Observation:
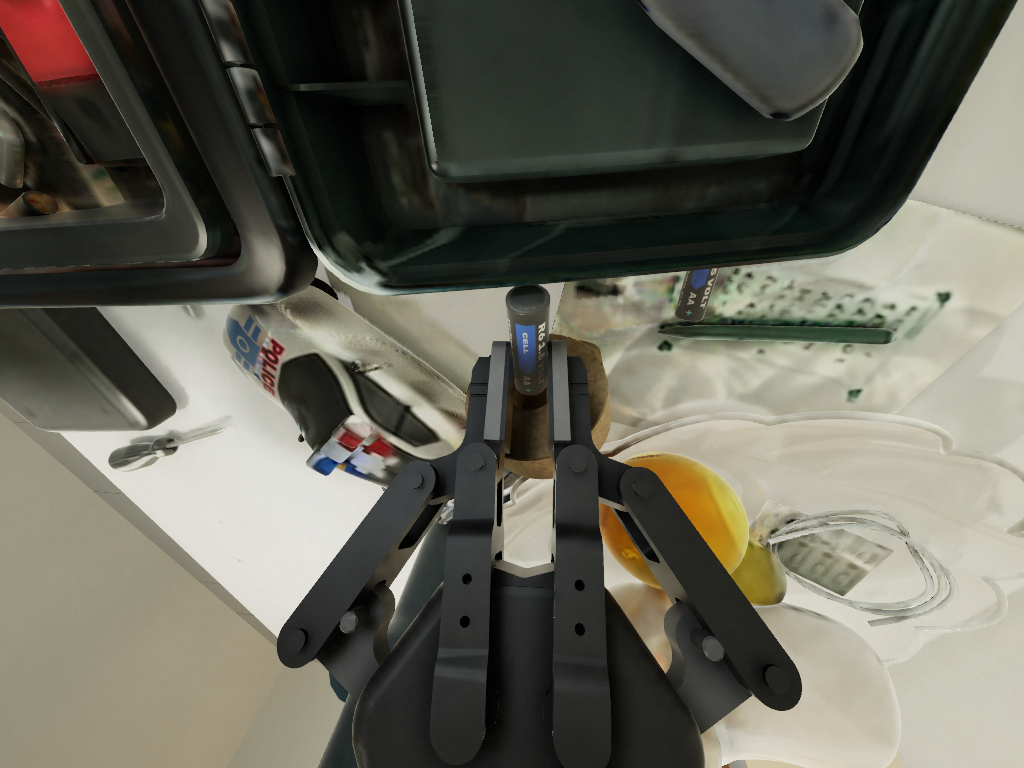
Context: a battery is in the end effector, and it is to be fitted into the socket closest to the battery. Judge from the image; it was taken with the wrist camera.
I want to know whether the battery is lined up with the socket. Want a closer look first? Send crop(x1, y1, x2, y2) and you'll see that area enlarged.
crop(410, 290, 570, 450)
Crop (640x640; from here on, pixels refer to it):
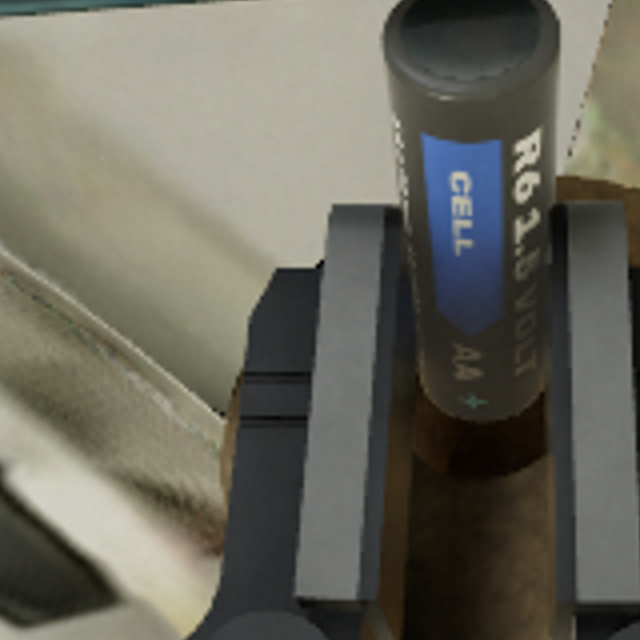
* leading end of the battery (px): (483, 373)
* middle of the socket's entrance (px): (488, 398)
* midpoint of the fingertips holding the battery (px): (477, 314)
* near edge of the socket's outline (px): (522, 469)
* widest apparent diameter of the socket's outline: 182 px
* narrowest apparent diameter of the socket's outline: 150 px
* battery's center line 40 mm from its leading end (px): (473, 113)
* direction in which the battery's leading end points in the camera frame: [0.07, 0.54, 0.84]
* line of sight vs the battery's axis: 33°
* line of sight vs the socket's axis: 34°
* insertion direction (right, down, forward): [0.30, 0.52, 0.80]
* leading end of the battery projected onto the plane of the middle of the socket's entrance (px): (486, 380)
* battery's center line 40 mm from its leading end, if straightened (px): (365, 125)

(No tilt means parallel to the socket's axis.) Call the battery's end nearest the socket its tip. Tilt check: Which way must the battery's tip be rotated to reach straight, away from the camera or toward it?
The tip must be rotated 5° toward the camera.

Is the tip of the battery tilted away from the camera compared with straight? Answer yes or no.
yes

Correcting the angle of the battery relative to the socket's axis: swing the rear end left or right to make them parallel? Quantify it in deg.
left, 12°

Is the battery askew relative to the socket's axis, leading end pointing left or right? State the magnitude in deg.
left, 12°

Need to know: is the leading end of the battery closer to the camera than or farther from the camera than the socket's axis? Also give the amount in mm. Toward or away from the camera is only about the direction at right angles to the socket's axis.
farther, 2.2 mm

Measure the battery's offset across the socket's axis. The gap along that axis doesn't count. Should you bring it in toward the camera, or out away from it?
In toward the camera
